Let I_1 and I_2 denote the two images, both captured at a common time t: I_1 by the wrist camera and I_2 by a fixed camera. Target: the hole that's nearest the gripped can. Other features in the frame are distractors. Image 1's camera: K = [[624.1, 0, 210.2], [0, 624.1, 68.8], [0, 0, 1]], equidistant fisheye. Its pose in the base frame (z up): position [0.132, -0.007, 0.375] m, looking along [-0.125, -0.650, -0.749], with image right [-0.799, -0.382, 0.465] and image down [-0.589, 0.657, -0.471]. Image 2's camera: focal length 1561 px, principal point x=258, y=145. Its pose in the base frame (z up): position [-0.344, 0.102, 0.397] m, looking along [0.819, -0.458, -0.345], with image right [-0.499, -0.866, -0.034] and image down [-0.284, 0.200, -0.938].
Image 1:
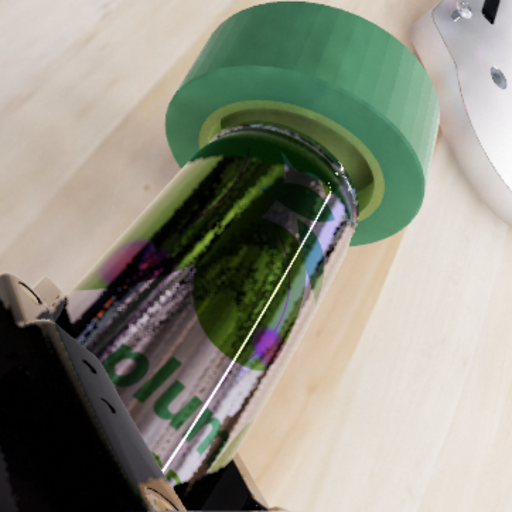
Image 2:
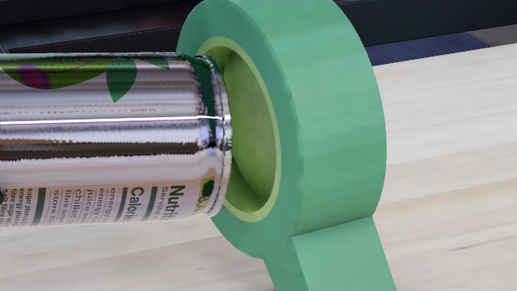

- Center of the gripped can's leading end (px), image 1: x=278, y=192
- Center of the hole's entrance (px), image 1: x=288, y=170
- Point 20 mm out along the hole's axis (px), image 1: x=267, y=222
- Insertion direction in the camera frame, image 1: [0.38, -0.66, 0.65]
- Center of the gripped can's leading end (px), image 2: x=208, y=135
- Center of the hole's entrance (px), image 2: x=232, y=129
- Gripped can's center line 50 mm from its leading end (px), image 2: x=52, y=139
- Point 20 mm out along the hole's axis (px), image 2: x=177, y=142
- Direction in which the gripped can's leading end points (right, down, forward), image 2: [0.95, -0.03, 0.32]
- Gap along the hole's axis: 8.7 mm
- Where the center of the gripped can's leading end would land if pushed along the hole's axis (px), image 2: x=232, y=130
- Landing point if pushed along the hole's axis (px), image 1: x=287, y=170
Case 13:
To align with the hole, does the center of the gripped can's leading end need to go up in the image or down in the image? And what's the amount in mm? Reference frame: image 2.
Up, 0.1 mm
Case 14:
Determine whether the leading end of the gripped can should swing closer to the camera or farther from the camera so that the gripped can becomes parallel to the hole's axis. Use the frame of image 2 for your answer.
Farther
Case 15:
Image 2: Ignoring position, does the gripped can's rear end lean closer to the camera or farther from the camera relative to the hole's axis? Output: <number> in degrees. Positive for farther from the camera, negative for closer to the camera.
9
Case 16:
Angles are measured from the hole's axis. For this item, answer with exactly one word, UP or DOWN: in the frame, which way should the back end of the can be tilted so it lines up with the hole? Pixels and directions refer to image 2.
DOWN
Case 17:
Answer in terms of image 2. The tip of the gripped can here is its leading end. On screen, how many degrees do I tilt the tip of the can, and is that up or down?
11°, up
